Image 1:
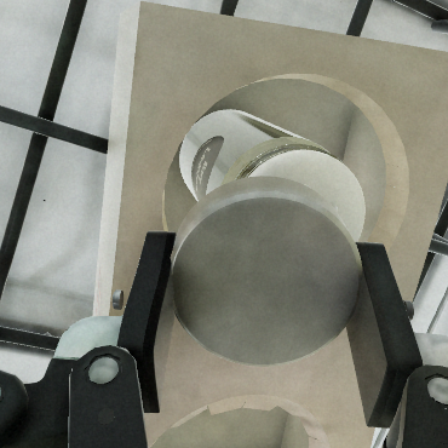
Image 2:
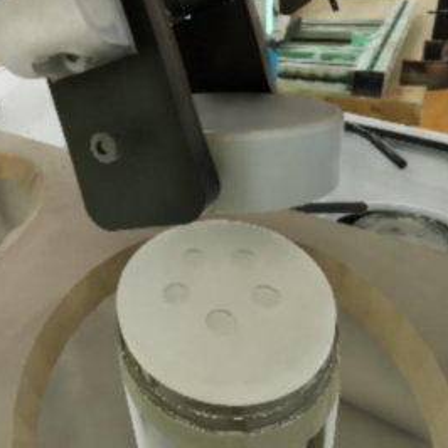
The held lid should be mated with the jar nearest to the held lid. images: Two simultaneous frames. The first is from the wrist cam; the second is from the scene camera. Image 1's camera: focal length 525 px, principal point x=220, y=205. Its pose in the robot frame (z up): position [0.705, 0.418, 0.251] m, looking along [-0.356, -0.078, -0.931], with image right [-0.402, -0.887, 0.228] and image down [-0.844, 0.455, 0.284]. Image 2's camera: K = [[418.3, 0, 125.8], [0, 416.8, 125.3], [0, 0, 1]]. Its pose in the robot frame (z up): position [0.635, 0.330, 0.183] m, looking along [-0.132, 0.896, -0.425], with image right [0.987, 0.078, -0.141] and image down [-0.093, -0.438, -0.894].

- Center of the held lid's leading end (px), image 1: x=261, y=261
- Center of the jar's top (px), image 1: x=302, y=221
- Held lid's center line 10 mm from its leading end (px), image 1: x=264, y=279
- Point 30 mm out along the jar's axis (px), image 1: x=352, y=263
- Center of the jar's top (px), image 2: x=219, y=284
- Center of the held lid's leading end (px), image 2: x=220, y=169
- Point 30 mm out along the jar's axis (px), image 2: x=210, y=144
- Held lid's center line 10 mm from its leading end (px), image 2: x=220, y=122
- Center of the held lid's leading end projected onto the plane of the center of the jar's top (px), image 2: x=223, y=224
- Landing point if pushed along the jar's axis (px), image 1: x=245, y=240

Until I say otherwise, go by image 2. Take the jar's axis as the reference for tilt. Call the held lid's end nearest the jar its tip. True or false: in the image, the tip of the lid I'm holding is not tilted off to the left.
False

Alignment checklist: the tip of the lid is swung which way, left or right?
left

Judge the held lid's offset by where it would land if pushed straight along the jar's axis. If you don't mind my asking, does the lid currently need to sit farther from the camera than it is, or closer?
closer

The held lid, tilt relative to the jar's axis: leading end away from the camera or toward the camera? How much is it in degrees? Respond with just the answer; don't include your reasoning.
Toward, 14°

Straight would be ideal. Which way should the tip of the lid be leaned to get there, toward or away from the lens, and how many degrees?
Away from the lens, 14°

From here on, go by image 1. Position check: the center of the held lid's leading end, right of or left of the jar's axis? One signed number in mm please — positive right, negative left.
-16.6
